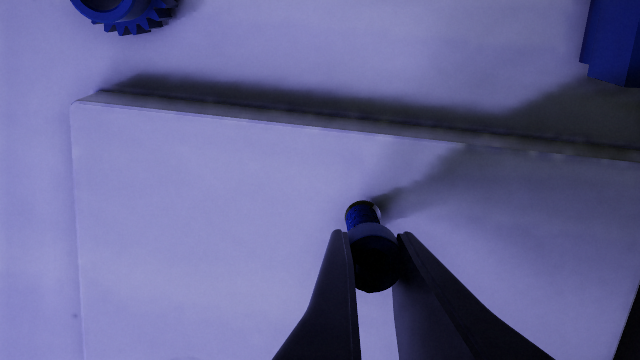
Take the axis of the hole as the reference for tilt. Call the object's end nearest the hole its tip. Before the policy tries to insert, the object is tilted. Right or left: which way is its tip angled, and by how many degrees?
Left, 2 degrees
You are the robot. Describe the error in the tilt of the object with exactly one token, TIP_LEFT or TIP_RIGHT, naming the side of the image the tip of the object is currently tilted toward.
TIP_LEFT
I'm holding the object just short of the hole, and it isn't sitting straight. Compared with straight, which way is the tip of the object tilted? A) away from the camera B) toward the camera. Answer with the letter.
A
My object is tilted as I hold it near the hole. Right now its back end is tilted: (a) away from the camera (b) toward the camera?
b
